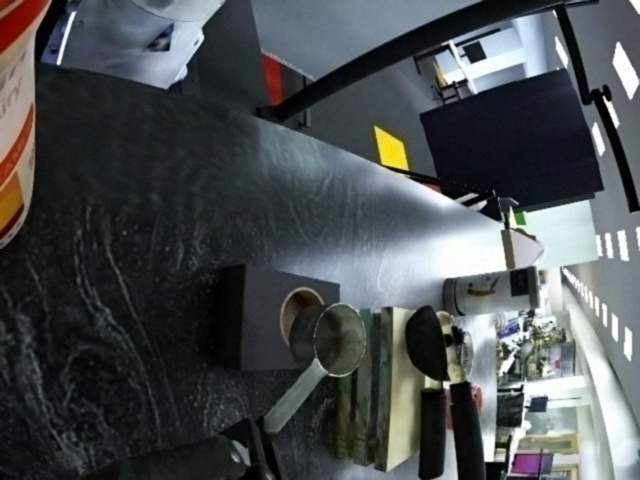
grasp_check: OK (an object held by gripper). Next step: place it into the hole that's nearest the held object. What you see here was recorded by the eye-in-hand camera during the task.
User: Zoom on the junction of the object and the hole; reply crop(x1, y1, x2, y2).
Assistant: crop(200, 260, 380, 440)
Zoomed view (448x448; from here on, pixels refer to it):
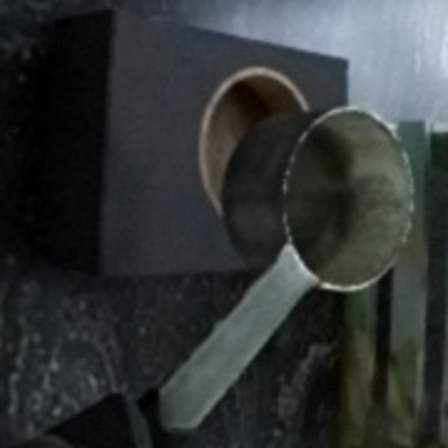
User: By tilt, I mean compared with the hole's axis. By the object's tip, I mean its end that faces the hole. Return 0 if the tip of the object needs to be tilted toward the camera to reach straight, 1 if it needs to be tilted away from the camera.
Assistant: 0
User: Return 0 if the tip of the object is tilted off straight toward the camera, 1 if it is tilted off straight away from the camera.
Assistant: 1
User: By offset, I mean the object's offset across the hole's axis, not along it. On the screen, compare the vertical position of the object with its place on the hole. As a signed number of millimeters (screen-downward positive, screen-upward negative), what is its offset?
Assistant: +12.4 mm
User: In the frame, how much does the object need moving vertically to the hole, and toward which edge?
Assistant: 12.4 mm, toward the top edge
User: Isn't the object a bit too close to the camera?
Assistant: Yes
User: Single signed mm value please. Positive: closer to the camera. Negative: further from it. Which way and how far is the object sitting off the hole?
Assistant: 22.5
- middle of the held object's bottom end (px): [284, 196]
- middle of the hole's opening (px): [262, 150]
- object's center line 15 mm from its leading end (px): [326, 198]
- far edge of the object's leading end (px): [342, 195]
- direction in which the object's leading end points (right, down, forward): [-0.67, 0.21, 0.72]
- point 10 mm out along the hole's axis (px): [287, 150]
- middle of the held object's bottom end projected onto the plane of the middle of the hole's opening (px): [204, 191]
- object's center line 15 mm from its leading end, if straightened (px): [331, 198]
